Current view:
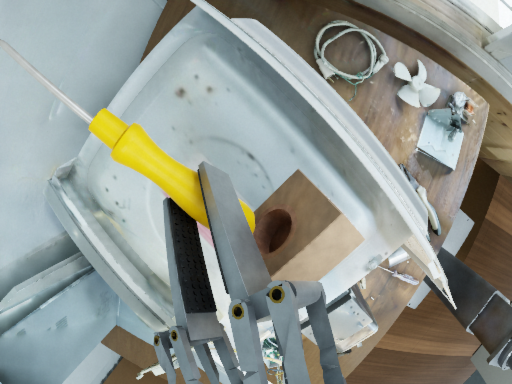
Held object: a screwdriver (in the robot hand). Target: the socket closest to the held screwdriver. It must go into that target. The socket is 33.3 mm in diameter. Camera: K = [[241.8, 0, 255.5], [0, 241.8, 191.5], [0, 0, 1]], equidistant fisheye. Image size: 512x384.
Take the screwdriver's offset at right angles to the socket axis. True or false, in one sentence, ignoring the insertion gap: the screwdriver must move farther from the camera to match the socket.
False, it must not move farther from the camera.

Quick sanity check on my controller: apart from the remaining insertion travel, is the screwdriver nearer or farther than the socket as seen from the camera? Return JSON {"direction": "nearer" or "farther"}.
{"direction": "farther"}

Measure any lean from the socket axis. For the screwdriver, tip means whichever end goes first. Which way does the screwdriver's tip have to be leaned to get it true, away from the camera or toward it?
Away

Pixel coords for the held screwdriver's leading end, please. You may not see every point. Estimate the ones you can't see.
(247, 230)

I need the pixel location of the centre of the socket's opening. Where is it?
(271, 230)

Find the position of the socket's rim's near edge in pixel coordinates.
(285, 239)

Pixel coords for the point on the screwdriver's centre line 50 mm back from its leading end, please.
(191, 191)

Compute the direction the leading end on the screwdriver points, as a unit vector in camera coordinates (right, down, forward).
[0.68, 0.54, 0.50]

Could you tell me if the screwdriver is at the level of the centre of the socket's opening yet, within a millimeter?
No

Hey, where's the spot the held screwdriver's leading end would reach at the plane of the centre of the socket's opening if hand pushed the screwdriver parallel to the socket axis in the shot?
(251, 232)

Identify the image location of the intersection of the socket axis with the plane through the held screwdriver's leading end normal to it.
(266, 227)
